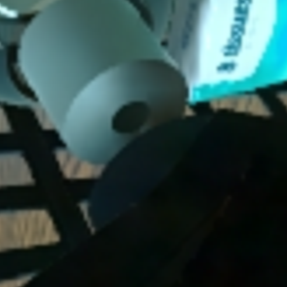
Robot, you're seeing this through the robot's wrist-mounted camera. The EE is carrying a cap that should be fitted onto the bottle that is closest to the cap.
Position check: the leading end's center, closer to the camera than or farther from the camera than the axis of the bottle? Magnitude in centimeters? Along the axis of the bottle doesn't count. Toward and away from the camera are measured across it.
Farther, 0.50 cm

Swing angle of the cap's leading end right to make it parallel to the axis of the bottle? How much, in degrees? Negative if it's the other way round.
0

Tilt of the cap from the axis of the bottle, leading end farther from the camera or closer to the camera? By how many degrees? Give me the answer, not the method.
Closer, 1 degree
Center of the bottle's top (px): [131, 117]
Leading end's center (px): [169, 182]
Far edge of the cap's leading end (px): [195, 221]
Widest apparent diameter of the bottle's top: 136 px
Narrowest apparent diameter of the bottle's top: 90 px
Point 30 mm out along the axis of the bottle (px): [204, 226]
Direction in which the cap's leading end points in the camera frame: [-0.52, -0.59, 0.62]
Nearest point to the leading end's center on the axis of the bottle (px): [163, 166]
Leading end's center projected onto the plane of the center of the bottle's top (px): [136, 133]
